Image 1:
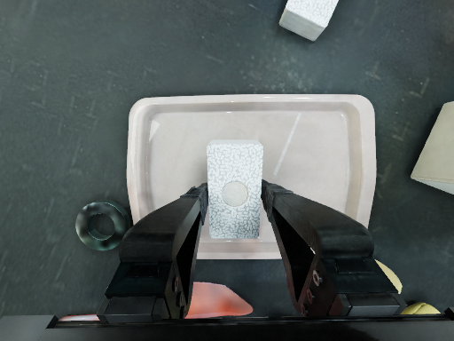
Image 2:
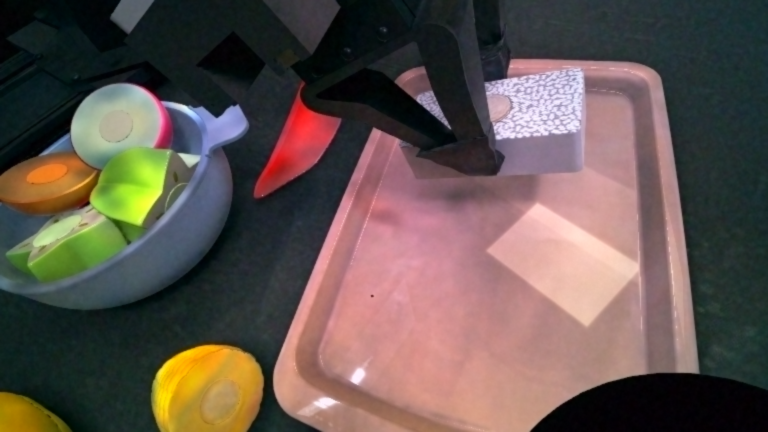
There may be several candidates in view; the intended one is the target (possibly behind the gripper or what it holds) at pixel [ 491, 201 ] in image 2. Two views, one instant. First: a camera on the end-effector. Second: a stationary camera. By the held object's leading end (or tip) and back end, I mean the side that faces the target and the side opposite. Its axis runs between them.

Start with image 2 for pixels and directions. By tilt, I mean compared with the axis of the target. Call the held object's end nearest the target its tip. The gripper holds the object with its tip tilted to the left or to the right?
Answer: The tip is tilted to the right.
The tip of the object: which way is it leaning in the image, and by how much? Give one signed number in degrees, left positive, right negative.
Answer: -10°
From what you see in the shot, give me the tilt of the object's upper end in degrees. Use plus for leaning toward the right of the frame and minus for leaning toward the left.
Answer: -10°
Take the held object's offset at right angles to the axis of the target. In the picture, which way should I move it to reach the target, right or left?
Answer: left
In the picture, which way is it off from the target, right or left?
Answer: right
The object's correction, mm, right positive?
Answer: -2.8 mm
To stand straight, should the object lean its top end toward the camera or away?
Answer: toward
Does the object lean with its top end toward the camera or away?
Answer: away
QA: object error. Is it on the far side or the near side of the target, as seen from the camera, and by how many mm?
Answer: Far side, 12.8 mm
